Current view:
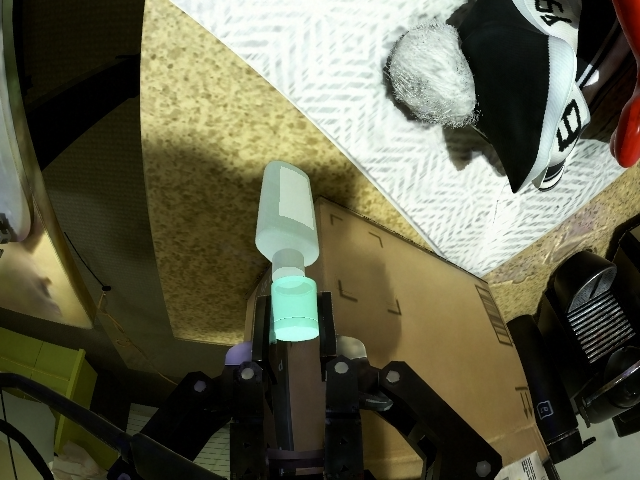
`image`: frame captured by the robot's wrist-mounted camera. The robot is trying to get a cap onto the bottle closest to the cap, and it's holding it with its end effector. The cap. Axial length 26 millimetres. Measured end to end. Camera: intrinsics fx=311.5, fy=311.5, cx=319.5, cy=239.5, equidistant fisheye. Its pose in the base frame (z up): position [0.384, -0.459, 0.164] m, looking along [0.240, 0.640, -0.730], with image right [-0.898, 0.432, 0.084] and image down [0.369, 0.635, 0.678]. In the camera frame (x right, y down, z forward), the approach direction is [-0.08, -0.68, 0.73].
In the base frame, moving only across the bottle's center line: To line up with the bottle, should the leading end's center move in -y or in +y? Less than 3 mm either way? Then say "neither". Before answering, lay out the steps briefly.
Move right ≈ -2.5 mm, along [-0.88, 0.48, 0.00]
Move away from the camera ≈ 3.5 mm, along [0.48, 0.88, 0.00]
y: -2.5 × 0.48 + 3.5 × 0.88 = 1.9 mm
Final answer: neither
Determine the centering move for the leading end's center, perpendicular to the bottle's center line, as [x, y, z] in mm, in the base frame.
[3.9, 1.9, 0.0]
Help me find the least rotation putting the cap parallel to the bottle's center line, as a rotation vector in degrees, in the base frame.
[11, -6, 0]
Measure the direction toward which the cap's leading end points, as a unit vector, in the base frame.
[-0.10, -0.19, -0.98]
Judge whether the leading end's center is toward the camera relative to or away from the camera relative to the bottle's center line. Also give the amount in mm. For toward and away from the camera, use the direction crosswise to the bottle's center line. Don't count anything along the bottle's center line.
3.5 mm toward
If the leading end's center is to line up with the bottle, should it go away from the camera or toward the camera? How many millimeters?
3.5 mm away
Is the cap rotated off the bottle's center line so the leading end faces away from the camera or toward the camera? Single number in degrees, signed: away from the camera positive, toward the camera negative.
-13
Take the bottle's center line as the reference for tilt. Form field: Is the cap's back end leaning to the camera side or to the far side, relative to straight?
The back end leans 13° to the far side.
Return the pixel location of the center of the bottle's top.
(288, 277)
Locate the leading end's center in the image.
(293, 285)
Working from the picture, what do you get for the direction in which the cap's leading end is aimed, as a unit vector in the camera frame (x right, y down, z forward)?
[-0.08, -0.82, 0.57]
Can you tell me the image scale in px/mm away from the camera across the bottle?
1.2
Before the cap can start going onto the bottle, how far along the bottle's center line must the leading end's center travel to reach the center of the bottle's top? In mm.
8.4 mm
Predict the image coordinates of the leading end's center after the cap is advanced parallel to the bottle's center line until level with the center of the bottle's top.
(293, 273)
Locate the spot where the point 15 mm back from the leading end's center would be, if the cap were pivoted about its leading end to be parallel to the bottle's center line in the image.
(294, 310)
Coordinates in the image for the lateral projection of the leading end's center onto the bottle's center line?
(288, 290)
